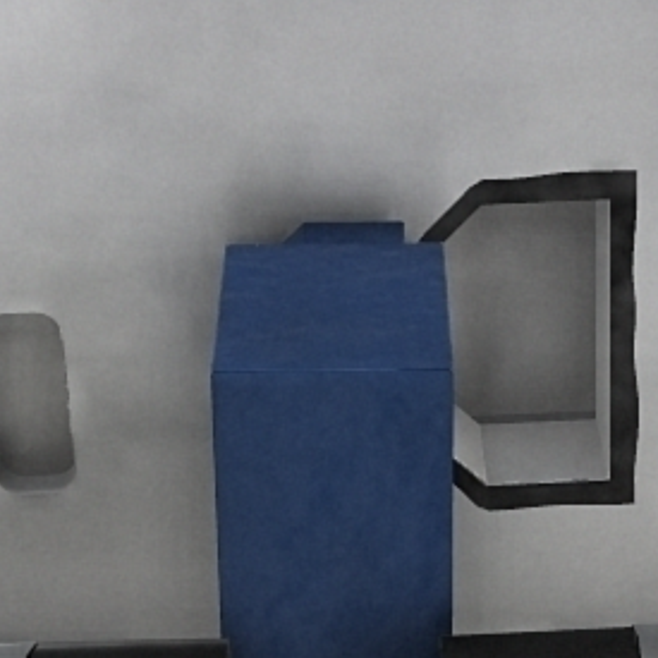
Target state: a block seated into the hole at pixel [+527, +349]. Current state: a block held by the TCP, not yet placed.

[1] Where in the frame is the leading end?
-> [338, 353]
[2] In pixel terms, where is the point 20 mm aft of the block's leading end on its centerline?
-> [336, 515]
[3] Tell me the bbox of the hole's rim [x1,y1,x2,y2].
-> [442, 201, 611, 487]
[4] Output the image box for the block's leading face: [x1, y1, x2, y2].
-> [270, 220, 404, 479]
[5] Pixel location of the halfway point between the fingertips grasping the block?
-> [337, 649]
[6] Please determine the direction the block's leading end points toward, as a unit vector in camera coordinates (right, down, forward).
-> [-0.02, -0.44, 0.90]
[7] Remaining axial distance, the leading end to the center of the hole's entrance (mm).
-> 1 mm
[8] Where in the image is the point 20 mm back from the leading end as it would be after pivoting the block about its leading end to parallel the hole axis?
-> [342, 521]
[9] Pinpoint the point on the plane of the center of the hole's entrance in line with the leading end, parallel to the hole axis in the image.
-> [338, 345]
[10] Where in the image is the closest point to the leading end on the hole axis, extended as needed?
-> [528, 357]
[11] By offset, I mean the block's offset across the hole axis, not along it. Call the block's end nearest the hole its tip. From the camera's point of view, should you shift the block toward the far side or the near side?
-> The far side
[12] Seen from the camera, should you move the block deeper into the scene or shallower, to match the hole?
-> Deeper
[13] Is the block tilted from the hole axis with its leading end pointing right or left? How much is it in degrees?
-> right, 0.9°
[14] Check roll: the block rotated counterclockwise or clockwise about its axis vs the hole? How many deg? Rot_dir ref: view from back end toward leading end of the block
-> clockwise, 1.5°
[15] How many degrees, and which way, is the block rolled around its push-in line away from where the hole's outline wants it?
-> 1.5° clockwise.
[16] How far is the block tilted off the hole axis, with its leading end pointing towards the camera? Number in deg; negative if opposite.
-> -1.1
